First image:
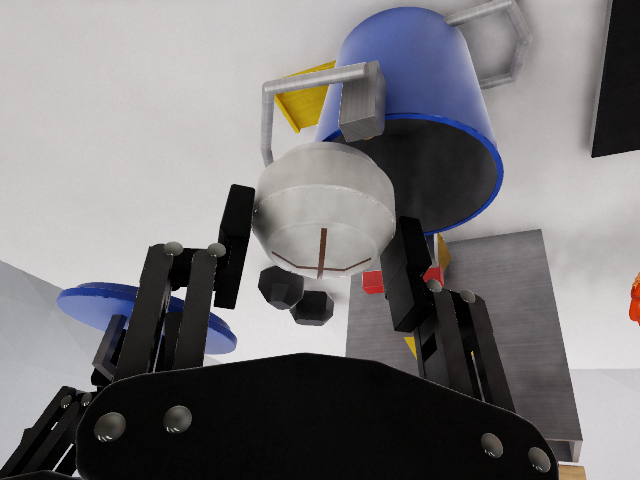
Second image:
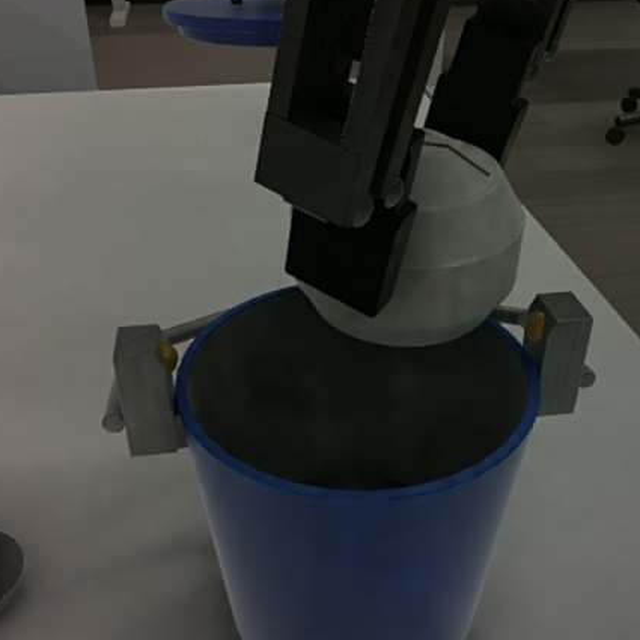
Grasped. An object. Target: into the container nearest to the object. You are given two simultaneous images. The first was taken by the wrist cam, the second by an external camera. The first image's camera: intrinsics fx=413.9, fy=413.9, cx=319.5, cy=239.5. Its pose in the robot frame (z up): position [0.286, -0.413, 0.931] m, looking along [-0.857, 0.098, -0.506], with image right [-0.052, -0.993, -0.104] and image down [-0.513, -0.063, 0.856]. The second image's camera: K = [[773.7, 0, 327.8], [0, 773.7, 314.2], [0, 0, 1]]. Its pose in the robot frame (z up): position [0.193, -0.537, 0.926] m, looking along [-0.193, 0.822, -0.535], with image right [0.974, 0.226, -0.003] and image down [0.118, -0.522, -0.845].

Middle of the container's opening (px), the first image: (399, 187)
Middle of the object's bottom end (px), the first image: (325, 179)
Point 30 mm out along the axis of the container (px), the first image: (398, 265)
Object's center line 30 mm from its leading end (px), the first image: (321, 256)
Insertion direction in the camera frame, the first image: [0.10, -0.86, 0.51]
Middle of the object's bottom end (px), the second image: (401, 295)
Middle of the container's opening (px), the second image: (356, 367)
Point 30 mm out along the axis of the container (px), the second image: (359, 219)
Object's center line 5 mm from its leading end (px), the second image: (402, 275)
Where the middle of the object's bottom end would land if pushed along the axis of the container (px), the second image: (400, 301)
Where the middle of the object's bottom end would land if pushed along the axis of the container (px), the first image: (325, 175)

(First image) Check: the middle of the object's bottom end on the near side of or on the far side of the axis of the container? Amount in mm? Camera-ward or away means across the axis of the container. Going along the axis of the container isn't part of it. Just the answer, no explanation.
Near side, 4 mm

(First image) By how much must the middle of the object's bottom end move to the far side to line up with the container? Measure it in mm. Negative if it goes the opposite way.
4

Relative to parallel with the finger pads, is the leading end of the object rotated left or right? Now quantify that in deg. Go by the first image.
0°

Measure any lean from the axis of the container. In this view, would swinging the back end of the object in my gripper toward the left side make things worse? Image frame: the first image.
No

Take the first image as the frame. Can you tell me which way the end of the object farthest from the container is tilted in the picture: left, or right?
Right

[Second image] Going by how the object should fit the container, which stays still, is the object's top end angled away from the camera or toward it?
The top end is angled 3 degrees toward the camera.
